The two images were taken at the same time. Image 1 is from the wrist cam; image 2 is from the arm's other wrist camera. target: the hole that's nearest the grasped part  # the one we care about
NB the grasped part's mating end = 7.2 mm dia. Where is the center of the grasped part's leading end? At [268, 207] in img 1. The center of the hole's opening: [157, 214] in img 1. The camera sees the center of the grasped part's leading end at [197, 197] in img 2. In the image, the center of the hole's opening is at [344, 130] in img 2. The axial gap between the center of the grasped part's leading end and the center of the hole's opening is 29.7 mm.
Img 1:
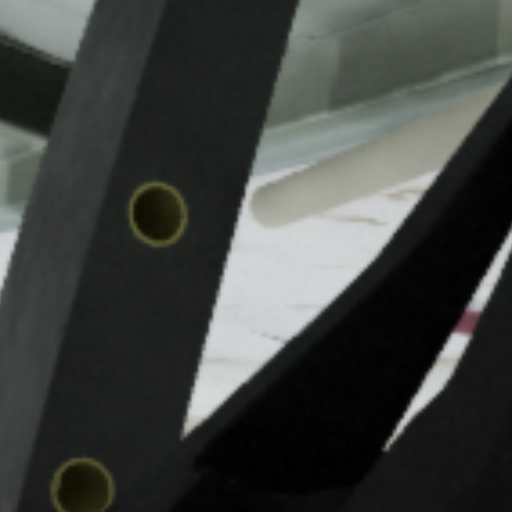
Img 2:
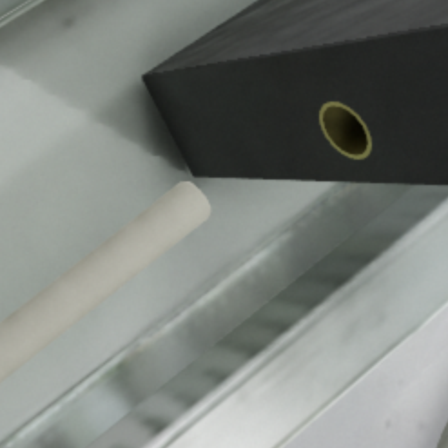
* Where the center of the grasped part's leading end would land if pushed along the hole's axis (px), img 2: [329, 102]
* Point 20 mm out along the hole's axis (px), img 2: [258, 193]
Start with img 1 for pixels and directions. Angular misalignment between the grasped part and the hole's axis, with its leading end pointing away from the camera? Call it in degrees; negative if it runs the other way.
2
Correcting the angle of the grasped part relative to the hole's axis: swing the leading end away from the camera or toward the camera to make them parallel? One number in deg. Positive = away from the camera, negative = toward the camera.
-2
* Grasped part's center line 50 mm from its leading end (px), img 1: [448, 136]
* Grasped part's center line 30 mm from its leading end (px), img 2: [50, 313]
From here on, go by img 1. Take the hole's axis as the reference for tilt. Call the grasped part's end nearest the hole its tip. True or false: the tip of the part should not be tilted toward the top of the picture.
False
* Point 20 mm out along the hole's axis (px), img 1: [209, 204]
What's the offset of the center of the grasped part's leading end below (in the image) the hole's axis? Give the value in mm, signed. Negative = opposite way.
2.2
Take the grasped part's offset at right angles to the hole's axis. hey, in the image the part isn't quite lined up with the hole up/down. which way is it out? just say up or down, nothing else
down
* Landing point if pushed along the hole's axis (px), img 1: [185, 221]
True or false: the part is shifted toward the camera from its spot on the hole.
False
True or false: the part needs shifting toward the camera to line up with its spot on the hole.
True
